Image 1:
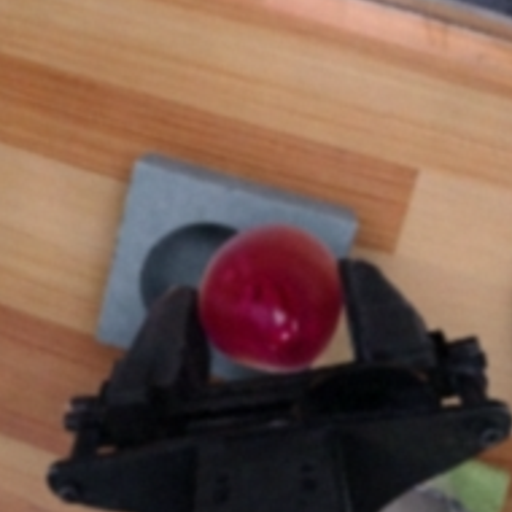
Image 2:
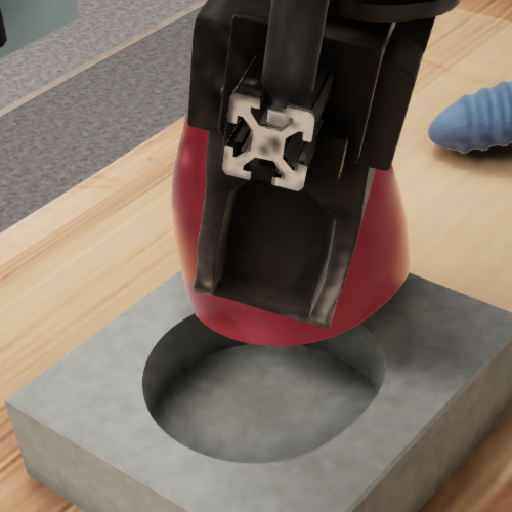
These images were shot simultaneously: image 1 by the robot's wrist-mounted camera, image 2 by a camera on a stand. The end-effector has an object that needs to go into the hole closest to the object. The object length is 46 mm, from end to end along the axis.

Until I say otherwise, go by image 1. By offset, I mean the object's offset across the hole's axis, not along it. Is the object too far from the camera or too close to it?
Too close to the camera, by 6.7 mm.
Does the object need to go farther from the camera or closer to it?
Farther from the camera, by 6.7 mm.
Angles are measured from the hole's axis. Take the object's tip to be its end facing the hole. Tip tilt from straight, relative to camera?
5.7° away from the camera.
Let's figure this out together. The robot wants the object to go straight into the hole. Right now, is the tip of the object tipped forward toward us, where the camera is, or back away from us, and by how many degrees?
Back away from us, 5.7 degrees.
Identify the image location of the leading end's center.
(272, 290)
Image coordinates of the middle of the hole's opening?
(206, 287)
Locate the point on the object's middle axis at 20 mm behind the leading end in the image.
(270, 309)
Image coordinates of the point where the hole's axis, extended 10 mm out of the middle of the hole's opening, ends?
(202, 299)
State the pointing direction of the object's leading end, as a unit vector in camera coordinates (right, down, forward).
[0.03, 0.01, 1.00]
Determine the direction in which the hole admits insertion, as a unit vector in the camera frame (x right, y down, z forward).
[0.05, -0.09, 1.00]
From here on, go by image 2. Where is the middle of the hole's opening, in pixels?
(263, 372)
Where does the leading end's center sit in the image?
(297, 276)
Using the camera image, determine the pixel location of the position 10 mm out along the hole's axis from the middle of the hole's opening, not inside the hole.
(259, 328)
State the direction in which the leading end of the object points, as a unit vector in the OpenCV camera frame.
[0.15, 0.76, 0.63]
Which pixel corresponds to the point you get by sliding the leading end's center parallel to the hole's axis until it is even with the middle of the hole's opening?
(298, 300)
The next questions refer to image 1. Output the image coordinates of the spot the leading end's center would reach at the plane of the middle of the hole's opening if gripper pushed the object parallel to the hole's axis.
(273, 284)
